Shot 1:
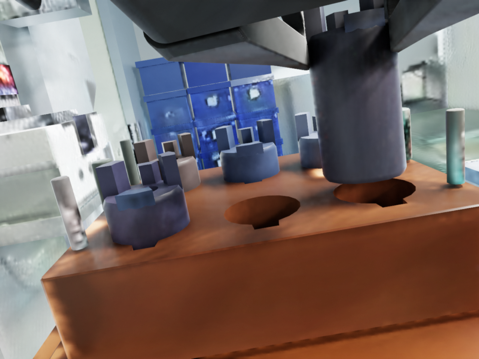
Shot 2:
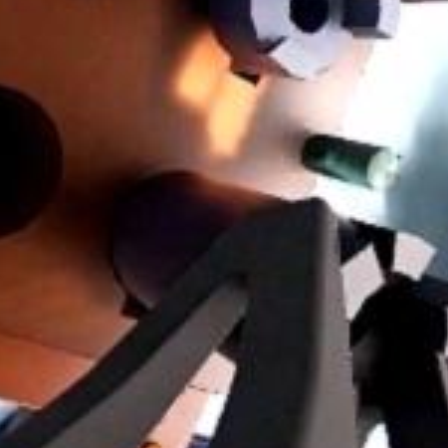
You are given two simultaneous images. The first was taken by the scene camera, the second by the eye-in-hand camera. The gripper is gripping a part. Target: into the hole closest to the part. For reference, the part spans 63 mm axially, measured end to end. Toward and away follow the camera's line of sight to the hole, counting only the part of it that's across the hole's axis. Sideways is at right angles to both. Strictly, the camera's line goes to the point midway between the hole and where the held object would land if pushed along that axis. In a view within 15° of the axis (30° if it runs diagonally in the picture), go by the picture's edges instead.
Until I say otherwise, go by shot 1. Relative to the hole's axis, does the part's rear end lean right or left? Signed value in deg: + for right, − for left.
-1

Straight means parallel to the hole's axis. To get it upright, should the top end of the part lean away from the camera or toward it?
toward
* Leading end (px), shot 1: (363, 173)
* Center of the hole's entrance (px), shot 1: (376, 190)
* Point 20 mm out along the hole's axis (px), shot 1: (372, 138)
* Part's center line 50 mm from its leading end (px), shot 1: (349, 34)
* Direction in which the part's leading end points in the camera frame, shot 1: [0.18, 0.96, 0.22]
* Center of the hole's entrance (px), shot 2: (169, 247)
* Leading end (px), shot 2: (176, 239)
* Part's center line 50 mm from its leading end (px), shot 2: (335, 312)
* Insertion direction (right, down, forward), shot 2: [-0.49, -0.12, 0.86]
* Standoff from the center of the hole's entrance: 6.6 mm
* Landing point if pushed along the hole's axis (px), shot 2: (162, 231)
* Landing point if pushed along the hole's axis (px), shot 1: (365, 190)
